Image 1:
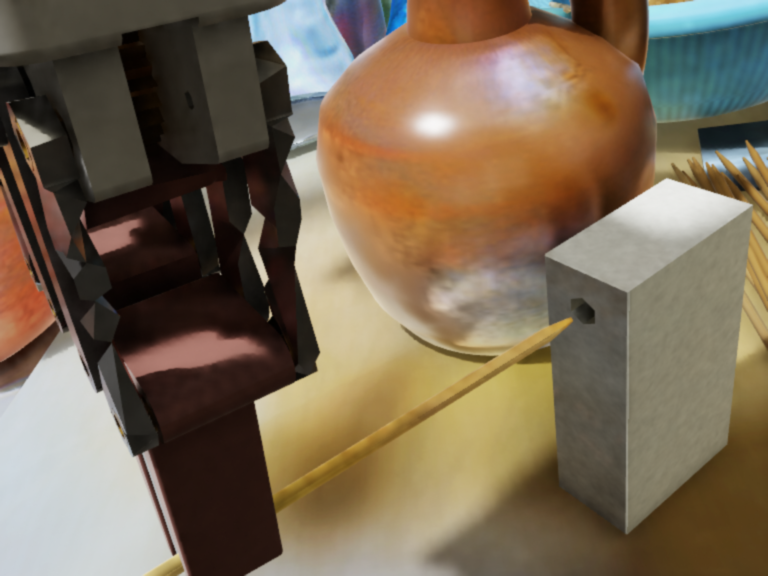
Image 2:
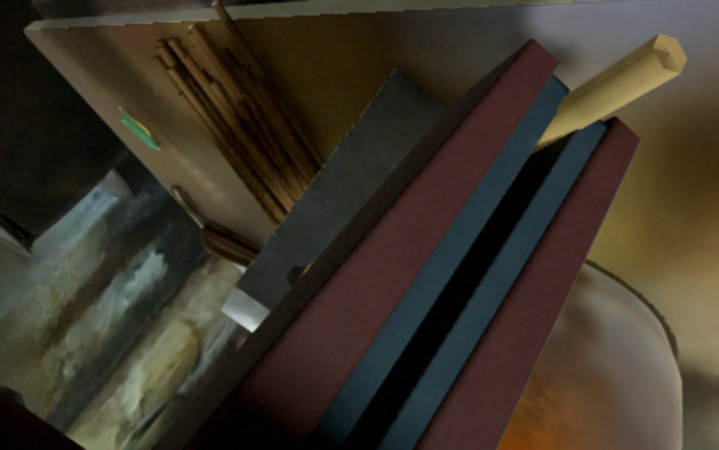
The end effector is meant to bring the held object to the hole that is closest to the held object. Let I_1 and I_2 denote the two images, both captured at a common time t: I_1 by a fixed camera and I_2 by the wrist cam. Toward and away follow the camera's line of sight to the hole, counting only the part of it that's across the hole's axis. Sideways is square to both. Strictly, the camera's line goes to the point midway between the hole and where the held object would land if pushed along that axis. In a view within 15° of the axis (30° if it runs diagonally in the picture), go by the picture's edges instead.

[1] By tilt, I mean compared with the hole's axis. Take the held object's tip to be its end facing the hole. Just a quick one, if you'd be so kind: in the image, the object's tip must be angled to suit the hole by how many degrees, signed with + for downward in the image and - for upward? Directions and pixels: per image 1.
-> -2.3°
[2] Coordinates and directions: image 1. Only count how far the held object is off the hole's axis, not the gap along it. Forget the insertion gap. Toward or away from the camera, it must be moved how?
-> Away from the camera
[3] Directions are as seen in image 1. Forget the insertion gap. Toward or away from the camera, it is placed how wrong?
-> Too much toward the camera
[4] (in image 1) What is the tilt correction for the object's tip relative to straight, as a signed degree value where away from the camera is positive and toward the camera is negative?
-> +2.9°
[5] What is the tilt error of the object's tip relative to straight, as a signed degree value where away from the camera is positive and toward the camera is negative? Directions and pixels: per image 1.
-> -2.9°
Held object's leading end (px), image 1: (571, 319)
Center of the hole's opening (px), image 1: (582, 311)
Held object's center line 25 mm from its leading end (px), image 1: (502, 361)
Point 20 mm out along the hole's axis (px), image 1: (532, 345)
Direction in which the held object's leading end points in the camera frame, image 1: [0.82, -0.44, 0.38]
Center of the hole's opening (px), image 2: (301, 279)
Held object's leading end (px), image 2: (303, 276)
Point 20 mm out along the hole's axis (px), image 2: (316, 266)
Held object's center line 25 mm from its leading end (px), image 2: (327, 261)
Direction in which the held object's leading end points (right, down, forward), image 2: [-0.35, 0.24, 0.91]
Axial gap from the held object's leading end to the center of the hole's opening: 0.54 cm
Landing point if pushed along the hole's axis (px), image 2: (299, 279)
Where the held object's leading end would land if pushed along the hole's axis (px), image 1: (584, 310)
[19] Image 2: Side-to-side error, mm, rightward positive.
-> -0.7 mm
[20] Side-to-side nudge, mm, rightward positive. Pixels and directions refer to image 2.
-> 0.7 mm
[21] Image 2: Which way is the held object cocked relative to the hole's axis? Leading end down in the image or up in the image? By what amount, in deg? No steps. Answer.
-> Up, 1.4°
